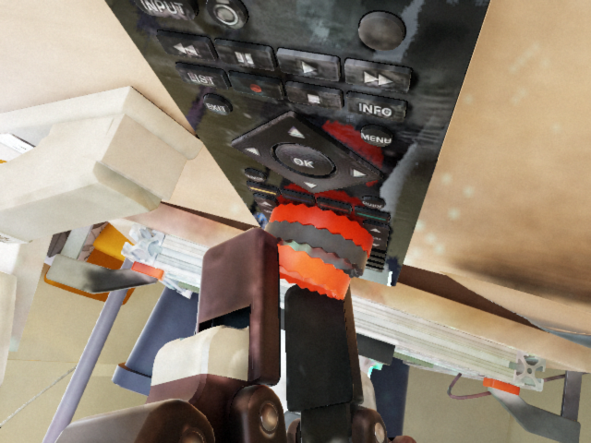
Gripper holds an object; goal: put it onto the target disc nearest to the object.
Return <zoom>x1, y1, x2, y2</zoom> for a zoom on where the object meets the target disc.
<zoom>210, 160, 460, 410</zoom>
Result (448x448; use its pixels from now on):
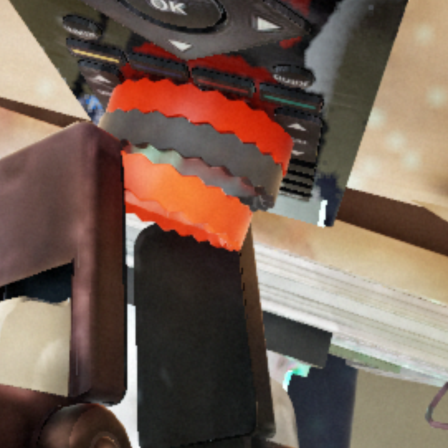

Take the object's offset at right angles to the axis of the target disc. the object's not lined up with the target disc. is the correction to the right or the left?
to the right

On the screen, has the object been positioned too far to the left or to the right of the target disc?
It has been positioned too far to the left.

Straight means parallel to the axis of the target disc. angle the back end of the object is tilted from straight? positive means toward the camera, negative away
-4°

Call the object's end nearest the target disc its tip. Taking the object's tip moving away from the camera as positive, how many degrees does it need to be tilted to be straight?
4°

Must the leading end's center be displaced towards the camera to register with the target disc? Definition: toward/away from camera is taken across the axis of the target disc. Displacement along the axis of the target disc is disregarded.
No

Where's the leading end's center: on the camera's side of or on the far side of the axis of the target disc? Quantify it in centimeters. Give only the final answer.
Camera's side, 0.86 cm
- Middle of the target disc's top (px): (180, 180)
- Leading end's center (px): (156, 175)
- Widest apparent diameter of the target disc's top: 191 px
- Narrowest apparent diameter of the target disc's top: 41 px
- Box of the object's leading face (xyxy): [61, 133, 253, 214]
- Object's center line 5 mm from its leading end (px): (144, 204)
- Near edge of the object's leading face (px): (158, 159)
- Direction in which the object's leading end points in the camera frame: [0.37, -0.91, 0.21]
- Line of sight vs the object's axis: 82°
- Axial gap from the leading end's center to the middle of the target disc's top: 0.23 cm
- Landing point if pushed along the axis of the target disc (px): (160, 161)
